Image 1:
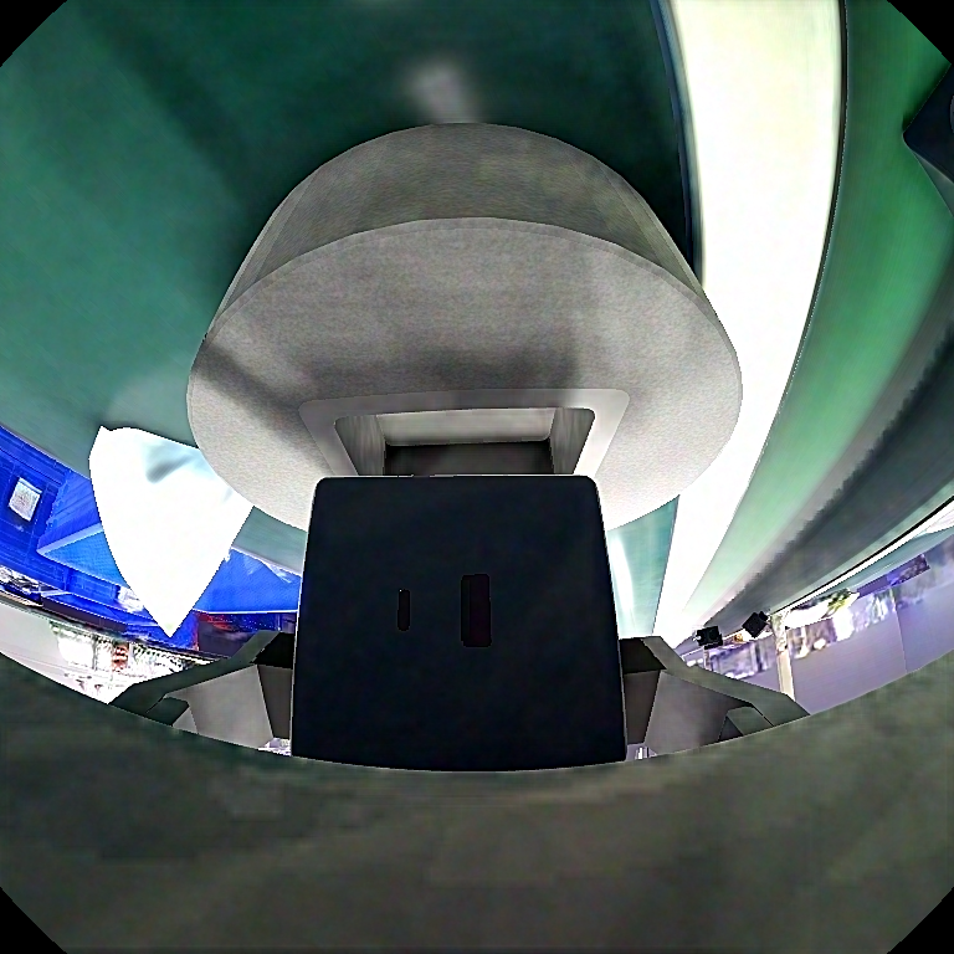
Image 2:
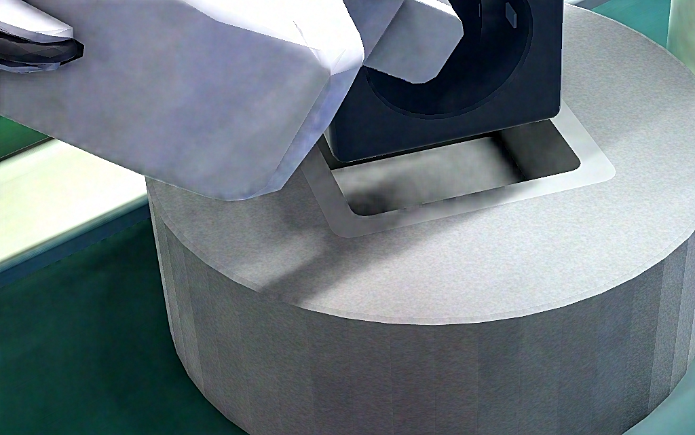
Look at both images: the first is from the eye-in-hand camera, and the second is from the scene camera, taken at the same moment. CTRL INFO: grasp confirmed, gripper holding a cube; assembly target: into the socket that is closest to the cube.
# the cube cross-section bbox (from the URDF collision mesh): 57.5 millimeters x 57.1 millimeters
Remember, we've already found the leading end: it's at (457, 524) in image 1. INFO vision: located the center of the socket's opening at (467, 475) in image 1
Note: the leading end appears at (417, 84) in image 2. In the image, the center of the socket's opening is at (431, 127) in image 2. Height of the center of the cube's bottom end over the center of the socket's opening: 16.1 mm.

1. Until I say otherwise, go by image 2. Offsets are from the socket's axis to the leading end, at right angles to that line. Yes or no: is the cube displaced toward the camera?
Yes
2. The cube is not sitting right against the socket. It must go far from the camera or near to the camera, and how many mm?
Far from the camera, by 4.1 mm.
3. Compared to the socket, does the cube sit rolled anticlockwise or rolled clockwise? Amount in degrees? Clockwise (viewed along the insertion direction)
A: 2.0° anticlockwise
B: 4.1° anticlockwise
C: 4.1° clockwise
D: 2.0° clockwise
D
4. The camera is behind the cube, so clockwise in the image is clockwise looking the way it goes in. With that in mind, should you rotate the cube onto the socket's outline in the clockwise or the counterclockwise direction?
Rotate it in the counterclockwise direction.
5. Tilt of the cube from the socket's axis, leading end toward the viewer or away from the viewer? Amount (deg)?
Away, 1.4°
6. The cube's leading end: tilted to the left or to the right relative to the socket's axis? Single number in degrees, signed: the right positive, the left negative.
1.3
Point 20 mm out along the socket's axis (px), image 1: (469, 544)
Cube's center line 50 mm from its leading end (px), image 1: (459, 730)
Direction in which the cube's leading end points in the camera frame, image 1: [-0.02, -0.87, 0.49]
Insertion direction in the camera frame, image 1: [-0.04, -0.89, 0.46]
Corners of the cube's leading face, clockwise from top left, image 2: (289, 50), (485, 10), (558, 122), (340, 169)
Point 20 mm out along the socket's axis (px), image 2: (430, 62)
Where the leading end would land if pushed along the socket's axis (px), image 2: (418, 137)
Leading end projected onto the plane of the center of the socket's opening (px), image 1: (456, 467)
